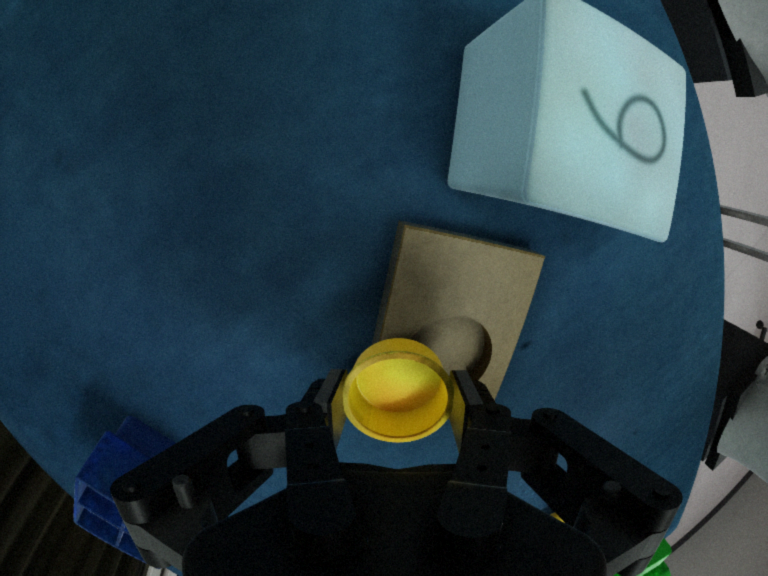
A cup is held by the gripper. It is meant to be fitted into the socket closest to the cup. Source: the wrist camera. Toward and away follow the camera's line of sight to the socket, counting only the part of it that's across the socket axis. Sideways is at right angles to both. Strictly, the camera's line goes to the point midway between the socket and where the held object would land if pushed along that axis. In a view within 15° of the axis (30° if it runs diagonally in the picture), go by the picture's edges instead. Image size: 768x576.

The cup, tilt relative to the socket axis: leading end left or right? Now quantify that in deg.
right, 9°

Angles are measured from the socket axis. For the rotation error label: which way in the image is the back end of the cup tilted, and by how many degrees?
Left, 9°

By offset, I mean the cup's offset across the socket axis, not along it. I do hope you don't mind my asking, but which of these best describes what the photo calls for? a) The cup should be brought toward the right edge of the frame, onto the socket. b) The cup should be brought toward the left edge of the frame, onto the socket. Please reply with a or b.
a

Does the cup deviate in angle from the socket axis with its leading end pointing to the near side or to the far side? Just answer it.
far side

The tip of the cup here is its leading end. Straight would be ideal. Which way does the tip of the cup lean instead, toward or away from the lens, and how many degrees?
Away from the lens, 5°

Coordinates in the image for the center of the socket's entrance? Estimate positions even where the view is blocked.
(448, 358)

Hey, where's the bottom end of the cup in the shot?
(398, 377)

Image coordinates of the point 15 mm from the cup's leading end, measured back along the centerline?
(398, 396)

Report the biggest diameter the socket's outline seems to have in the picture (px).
95 px

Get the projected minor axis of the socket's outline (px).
76 px

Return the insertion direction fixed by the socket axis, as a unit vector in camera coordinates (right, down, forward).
[-0.14, -0.32, 0.94]

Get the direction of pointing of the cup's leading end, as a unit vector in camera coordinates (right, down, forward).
[0.04, -0.32, 0.95]

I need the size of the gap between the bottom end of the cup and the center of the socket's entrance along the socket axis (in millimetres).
8.6 mm

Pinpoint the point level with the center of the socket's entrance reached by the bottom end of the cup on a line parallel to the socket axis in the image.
(395, 367)
